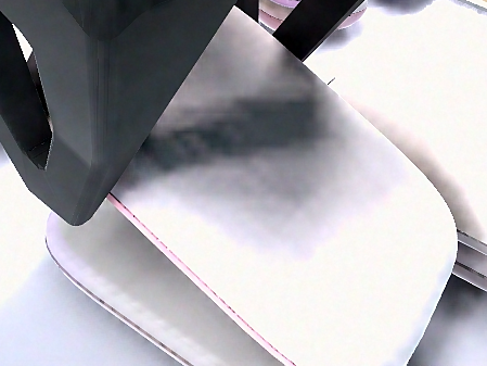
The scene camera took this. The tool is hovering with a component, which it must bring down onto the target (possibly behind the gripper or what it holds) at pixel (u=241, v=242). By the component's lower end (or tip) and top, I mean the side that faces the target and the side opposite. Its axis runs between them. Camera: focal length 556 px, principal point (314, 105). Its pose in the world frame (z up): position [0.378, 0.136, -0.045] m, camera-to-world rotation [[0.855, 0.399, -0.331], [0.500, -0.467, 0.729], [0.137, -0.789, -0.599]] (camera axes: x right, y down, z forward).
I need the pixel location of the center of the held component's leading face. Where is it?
(248, 174)
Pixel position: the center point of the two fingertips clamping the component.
(167, 136)
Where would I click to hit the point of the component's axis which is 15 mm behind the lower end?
(276, 136)
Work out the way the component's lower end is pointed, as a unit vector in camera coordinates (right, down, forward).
[-0.46, 0.60, 0.66]
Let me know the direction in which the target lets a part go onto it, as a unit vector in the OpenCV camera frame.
[-0.14, 0.79, 0.60]
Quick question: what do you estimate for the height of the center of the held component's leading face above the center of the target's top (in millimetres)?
25 mm
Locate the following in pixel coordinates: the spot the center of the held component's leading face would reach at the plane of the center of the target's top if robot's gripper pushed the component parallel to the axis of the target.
(241, 245)
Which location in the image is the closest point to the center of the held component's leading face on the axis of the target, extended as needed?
(247, 171)
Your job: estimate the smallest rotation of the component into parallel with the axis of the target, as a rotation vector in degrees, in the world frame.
[2, -22, 0]
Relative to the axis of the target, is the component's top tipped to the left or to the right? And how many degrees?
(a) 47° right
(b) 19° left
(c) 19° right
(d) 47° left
c
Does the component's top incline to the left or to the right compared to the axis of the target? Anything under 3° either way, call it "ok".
right
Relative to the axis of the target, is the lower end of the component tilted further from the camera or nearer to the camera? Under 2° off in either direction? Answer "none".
further
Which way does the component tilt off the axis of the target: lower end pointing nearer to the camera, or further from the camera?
further
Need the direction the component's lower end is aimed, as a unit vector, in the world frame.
[-0.37, -0.03, -0.93]
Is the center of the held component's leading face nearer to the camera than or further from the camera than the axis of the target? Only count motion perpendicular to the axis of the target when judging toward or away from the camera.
nearer
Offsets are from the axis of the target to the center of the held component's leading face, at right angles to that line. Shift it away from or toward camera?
Away
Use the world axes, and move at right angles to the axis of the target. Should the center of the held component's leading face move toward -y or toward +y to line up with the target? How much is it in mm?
+y, 1 mm
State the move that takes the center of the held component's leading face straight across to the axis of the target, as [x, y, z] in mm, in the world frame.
[-0.7, 0.7, 0.0]
